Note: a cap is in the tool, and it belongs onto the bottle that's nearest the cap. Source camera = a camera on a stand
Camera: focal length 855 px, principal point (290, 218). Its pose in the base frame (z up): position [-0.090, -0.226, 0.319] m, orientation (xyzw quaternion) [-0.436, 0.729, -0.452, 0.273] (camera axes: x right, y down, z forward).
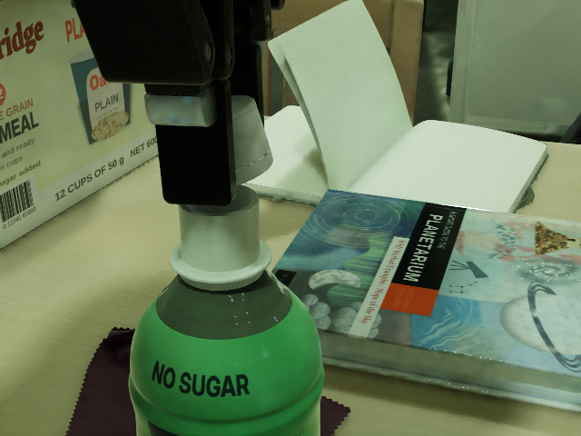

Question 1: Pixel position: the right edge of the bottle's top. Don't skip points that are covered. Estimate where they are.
(259, 196)
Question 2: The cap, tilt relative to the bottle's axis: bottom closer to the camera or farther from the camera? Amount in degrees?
4.3 deg closer
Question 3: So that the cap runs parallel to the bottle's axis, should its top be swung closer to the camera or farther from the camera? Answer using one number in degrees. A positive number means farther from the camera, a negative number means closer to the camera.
-4.3
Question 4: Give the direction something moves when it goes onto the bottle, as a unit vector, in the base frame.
[0.00, 0.00, -1.00]
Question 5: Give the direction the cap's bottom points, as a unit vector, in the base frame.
[-0.16, -0.19, -0.97]
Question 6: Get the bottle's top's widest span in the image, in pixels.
81
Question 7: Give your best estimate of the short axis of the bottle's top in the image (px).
34
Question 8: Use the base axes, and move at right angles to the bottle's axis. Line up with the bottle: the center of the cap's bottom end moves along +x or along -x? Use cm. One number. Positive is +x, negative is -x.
-0.64
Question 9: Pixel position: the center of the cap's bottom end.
(226, 172)
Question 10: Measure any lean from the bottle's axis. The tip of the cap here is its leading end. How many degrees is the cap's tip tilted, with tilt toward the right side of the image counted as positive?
13.8°
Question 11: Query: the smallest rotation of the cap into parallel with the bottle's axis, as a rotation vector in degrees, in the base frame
[11, -9, 0]
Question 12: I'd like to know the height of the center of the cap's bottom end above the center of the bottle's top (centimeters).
0.51
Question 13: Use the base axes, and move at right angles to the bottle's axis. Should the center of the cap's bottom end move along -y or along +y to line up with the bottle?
+y
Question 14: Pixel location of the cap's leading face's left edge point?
(180, 185)
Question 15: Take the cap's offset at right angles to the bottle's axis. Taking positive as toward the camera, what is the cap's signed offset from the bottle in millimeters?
-8.2 mm
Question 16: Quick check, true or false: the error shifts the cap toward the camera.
False
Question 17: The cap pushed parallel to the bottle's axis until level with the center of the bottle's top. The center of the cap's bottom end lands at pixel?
(227, 187)
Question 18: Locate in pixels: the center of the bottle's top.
(218, 198)
